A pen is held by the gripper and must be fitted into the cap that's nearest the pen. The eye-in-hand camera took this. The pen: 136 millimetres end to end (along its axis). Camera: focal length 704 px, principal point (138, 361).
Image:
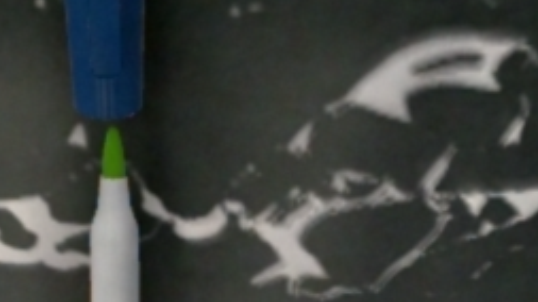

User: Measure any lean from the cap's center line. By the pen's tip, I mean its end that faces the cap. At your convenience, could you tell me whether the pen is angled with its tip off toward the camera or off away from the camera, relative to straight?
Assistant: Away
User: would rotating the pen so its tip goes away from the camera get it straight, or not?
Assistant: no
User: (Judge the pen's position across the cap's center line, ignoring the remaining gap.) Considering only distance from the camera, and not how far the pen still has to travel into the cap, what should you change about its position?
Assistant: Move it farther from the camera
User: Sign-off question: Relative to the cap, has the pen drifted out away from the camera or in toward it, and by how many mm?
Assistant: In toward the camera, 6.3 mm
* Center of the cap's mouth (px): (108, 105)
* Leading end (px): (113, 127)
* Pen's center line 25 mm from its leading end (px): (114, 273)
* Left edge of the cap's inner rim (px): (78, 106)
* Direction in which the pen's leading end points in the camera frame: [0.01, -0.82, -0.58]
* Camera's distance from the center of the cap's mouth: 11.8 cm
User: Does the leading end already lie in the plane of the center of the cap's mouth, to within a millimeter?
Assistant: Yes
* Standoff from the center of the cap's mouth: 0.8 mm
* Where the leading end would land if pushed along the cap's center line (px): (112, 122)
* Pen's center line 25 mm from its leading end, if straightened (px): (117, 263)
